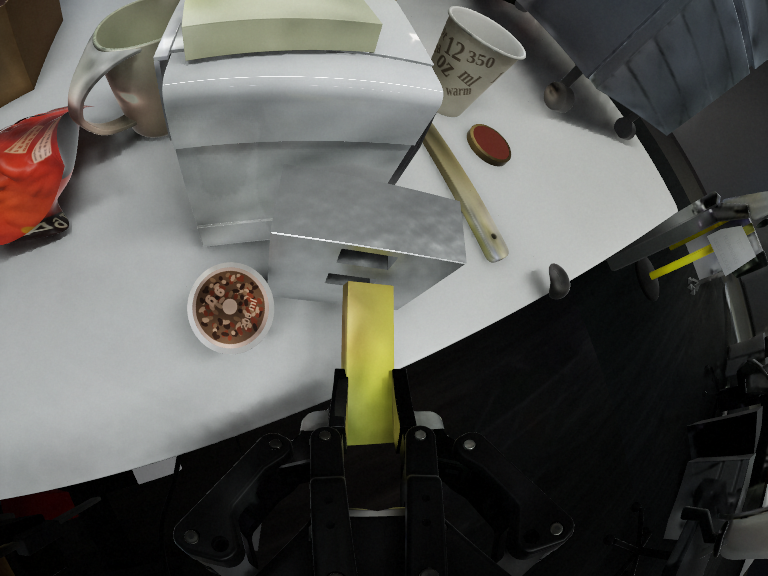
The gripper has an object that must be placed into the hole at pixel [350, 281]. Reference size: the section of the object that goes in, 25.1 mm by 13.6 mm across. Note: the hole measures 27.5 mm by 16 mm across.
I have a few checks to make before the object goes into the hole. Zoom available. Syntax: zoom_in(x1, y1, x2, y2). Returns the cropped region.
zoom_in(240, 240, 470, 470)
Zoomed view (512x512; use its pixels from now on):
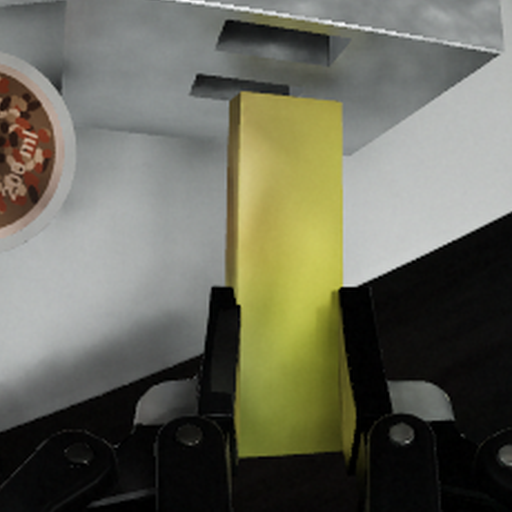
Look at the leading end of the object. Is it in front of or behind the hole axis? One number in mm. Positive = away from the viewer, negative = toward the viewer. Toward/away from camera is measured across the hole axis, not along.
-8.7
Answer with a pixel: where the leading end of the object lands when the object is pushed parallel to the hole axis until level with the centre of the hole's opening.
(285, 80)
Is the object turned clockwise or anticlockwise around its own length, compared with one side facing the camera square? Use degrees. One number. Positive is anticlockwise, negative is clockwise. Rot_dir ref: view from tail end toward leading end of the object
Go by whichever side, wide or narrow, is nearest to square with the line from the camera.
-18
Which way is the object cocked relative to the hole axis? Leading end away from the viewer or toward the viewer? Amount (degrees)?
5 degrees toward
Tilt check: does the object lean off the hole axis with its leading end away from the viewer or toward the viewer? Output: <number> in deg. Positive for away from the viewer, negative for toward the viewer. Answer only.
-5
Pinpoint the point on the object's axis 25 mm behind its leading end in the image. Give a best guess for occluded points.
(283, 205)
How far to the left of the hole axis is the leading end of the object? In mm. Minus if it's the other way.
-9.5
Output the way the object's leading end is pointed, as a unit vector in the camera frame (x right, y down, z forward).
[0.00, -0.97, 0.24]
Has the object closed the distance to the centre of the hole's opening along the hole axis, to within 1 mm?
No
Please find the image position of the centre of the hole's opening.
(245, 92)
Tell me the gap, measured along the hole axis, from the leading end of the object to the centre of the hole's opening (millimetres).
4.6
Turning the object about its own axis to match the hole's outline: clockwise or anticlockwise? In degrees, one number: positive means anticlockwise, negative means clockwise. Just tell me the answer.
+2
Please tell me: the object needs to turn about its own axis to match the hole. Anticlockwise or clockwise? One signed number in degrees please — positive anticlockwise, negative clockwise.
+2
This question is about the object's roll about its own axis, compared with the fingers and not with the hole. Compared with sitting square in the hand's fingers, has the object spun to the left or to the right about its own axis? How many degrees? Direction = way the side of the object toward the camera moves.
17 degrees right
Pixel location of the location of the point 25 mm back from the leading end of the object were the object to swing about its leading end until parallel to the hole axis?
(282, 203)
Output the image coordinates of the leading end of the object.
(284, 98)
